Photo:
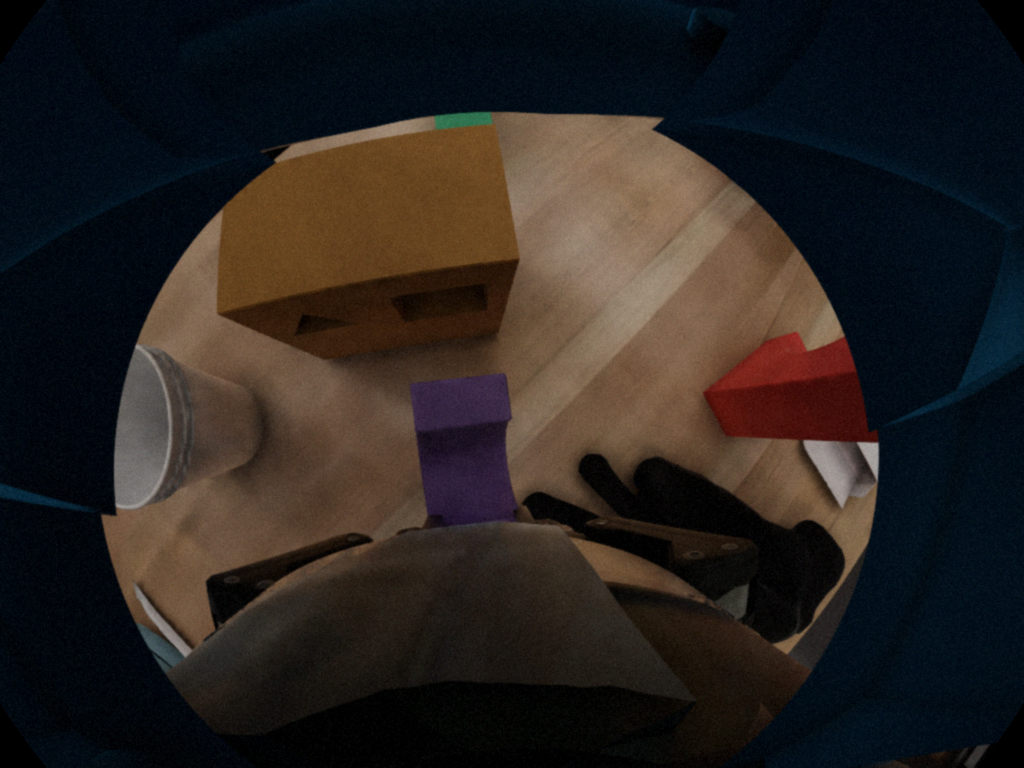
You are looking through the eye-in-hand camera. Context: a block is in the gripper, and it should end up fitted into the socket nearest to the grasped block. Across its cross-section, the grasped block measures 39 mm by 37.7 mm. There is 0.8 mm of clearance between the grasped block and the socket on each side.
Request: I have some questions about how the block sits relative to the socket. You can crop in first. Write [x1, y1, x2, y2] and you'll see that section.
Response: [200, 250, 620, 670]
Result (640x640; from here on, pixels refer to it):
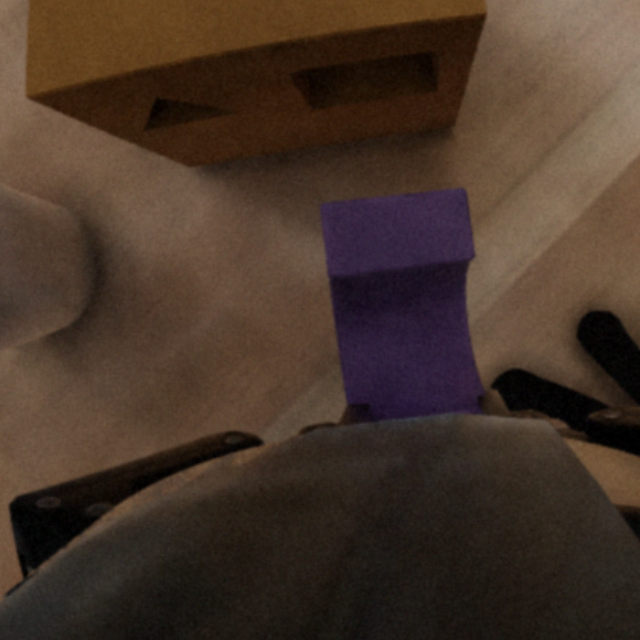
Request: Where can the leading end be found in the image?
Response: (387, 202)
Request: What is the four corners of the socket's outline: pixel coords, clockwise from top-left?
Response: (286, 72), (442, 50), (437, 92), (312, 110)
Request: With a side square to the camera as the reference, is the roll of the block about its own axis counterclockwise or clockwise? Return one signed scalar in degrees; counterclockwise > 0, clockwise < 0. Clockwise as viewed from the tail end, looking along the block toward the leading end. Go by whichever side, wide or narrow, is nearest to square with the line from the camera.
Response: -5.8
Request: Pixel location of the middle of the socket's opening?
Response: (369, 82)
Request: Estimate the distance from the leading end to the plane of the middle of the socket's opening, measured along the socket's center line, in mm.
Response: 33
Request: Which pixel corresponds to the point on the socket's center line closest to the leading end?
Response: (385, 201)
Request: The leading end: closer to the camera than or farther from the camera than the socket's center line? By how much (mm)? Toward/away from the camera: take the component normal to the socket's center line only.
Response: 6 mm farther
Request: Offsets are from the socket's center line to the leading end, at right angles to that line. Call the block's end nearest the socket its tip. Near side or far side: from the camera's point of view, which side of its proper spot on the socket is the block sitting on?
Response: Far side
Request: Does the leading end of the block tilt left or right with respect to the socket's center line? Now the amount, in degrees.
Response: 1.2° right
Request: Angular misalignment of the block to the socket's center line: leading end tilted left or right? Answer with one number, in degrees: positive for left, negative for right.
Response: -1.2
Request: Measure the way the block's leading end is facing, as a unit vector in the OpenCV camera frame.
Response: [-0.13, -0.99, 0.08]
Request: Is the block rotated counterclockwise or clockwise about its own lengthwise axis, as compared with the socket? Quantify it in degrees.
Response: 8.0° clockwise
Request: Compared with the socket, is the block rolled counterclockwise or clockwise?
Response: Clockwise
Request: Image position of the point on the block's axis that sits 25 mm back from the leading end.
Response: (398, 291)
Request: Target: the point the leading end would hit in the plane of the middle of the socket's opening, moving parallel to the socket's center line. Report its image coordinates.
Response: (372, 88)
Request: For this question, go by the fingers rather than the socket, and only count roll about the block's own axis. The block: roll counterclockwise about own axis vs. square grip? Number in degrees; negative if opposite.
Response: -8.2
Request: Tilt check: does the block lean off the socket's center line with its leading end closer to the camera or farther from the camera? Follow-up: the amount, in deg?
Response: 0.2° farther
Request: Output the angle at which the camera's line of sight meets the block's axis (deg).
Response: 84.5
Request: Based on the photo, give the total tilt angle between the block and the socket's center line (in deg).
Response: 1.2
